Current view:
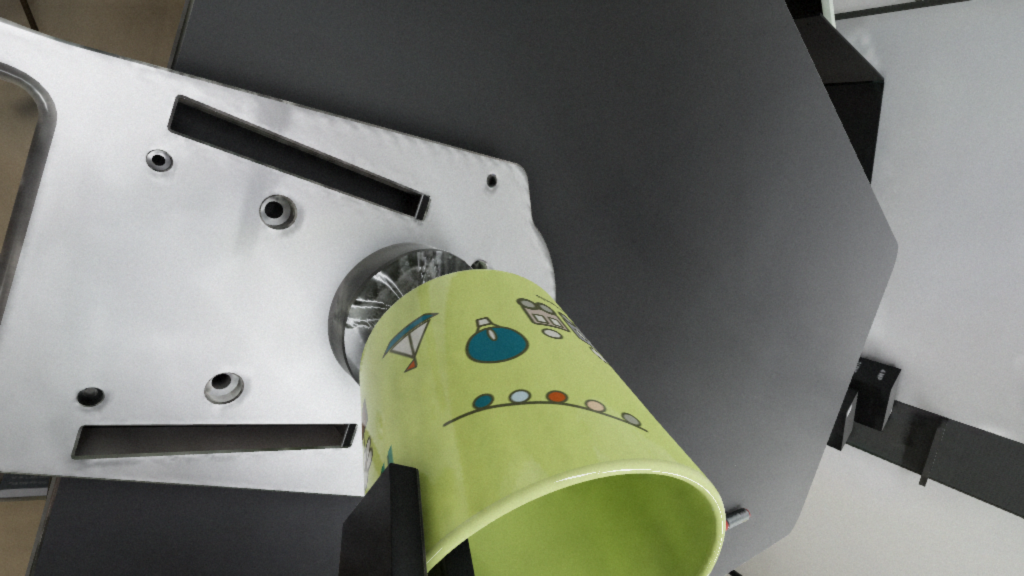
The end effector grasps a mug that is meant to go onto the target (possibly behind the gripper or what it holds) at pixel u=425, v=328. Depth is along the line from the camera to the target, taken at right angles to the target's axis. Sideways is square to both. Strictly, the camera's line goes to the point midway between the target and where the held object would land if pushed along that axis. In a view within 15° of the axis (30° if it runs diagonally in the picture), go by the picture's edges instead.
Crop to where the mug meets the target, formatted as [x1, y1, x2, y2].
[270, 56, 790, 576]
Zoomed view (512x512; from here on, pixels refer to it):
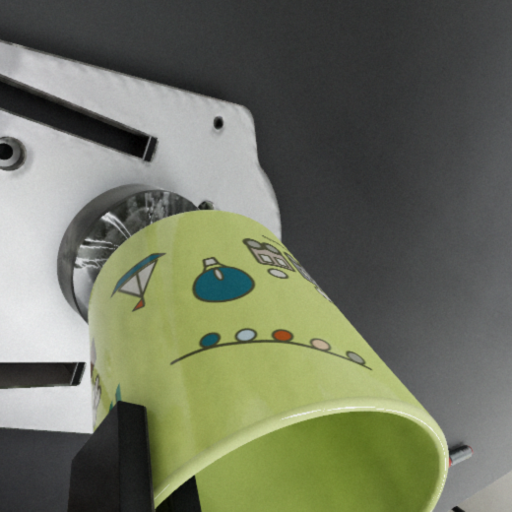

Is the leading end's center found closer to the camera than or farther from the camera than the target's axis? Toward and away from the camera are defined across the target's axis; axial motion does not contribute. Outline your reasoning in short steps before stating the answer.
Leading end at (196, 302), target at (153, 268)
Gap along the axis ≈ 29.6 mm
Pushed straight on, it lands at (159, 277)
Its miss has a component of 10.0 px farther from the camera
Scale that way ≈ 1.77 px/mm
Offset = 10.0 / 1.77 = 5.6 mm
Answer: Farther

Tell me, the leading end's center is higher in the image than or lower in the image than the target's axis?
Lower

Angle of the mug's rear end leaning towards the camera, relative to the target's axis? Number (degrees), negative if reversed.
11

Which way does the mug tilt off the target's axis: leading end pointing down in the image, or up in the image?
Up

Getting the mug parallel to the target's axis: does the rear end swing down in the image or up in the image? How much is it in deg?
Up, 20°
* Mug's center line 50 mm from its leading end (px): (233, 393)
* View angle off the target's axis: 37°
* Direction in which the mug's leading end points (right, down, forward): [-0.31, -0.44, 0.84]
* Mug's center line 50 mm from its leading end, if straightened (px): (284, 358)
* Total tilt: 23°
